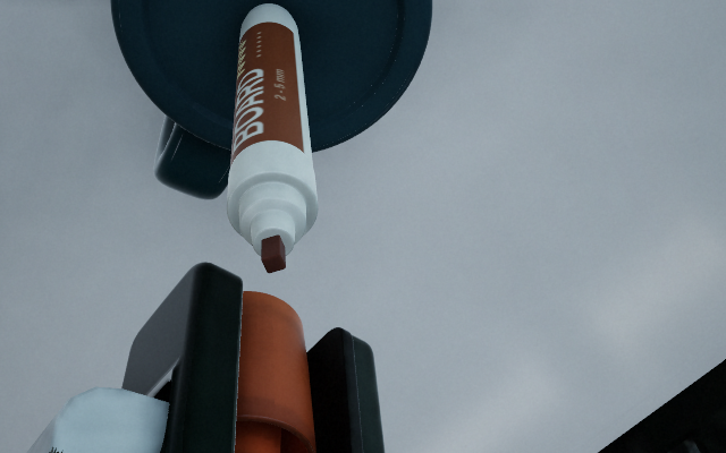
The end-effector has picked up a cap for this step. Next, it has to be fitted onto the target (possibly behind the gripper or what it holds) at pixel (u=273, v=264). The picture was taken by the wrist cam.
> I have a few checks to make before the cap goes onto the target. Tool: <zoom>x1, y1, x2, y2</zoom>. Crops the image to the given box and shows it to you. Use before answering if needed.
<zoom>90, 173, 370, 453</zoom>
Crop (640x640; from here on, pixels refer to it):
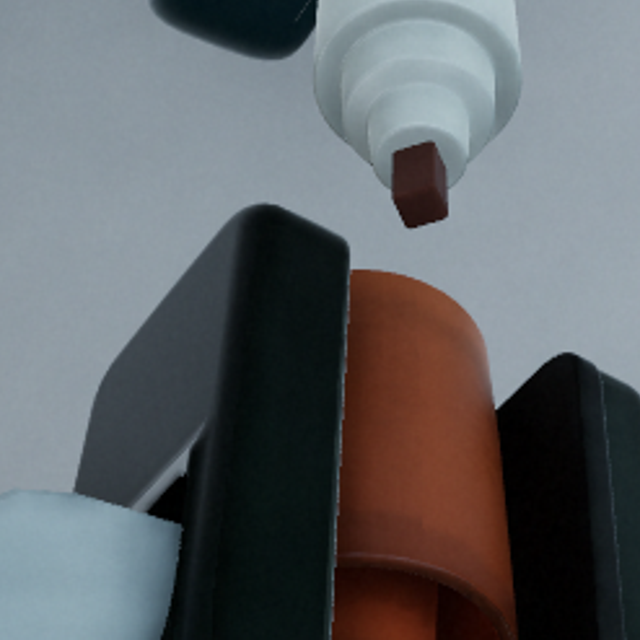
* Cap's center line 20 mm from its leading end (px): (353, 591)

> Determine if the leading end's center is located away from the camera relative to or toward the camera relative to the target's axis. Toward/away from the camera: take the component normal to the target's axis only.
Away

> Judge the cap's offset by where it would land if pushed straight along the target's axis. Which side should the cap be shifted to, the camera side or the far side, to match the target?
The camera side, 1.8 mm.
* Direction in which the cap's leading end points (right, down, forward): [-0.11, -0.57, 0.81]
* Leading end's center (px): (359, 365)
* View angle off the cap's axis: 43°
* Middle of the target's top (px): (420, 209)

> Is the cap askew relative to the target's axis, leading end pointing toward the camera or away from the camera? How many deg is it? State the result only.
Away, 1°

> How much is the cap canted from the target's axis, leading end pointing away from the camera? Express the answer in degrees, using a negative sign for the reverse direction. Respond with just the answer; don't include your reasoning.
+1
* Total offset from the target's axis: 4.7 mm
